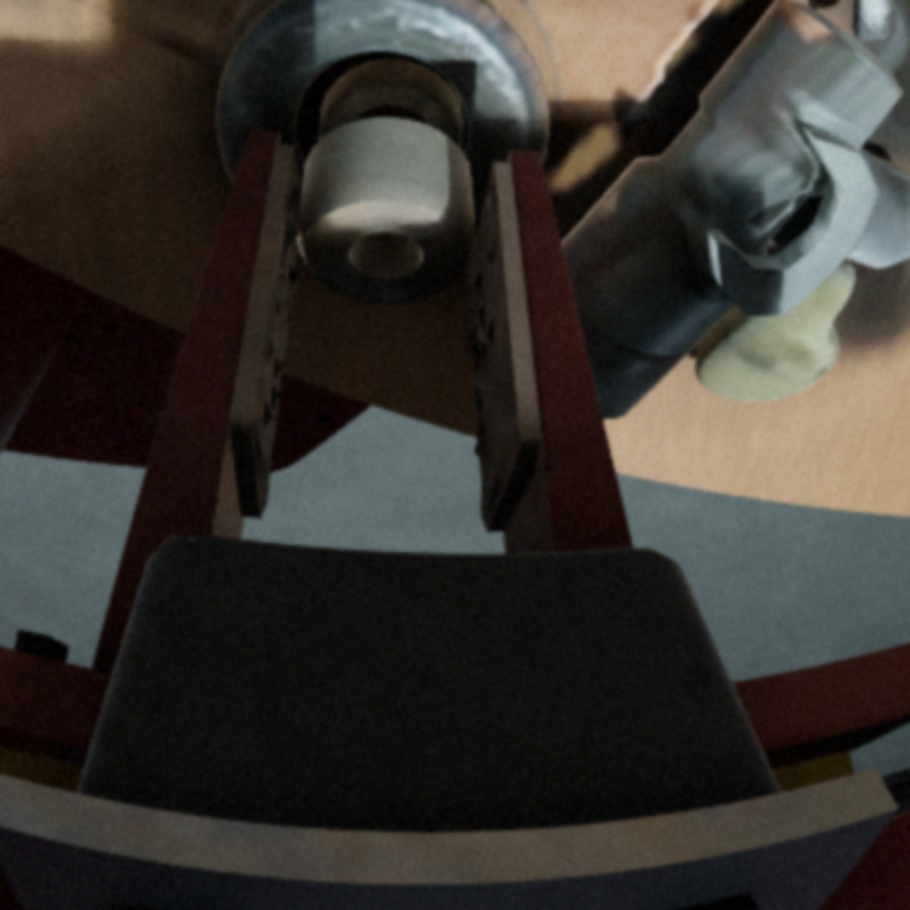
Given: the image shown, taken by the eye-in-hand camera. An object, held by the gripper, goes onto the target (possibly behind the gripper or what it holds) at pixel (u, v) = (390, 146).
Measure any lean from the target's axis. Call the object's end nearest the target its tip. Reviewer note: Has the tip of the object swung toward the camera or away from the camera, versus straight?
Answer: The tip has swung 16.7° toward the camera.

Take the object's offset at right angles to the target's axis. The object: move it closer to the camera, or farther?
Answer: Farther

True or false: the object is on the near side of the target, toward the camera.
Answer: True

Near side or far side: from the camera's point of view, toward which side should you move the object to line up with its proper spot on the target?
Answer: Far side
